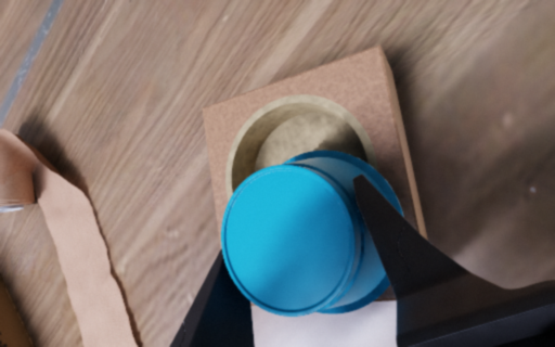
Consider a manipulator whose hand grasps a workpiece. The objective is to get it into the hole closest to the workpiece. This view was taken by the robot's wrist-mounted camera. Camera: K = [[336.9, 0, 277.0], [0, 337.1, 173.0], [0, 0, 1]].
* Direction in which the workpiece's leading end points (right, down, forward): [0.47, 0.07, 0.88]
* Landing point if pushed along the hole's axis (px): (327, 227)
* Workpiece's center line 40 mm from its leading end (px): (284, 238)
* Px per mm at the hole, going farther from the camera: 1.7
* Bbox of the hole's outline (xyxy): [231, 102, 369, 251]
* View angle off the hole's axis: 24°
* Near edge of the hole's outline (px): (368, 167)
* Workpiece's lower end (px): (321, 229)
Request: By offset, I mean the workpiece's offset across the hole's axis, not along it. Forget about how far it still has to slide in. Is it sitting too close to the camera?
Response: Yes
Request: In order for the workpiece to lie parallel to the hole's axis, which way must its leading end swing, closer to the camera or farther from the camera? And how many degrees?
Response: Farther, 1°
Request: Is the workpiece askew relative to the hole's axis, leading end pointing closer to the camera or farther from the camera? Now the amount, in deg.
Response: Closer, 1°
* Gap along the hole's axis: 9.3 mm
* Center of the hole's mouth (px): (293, 176)
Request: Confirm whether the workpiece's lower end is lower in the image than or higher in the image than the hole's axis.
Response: Lower
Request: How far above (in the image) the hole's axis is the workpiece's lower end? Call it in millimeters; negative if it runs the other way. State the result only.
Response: -27.6
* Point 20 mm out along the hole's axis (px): (276, 174)
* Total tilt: 2°
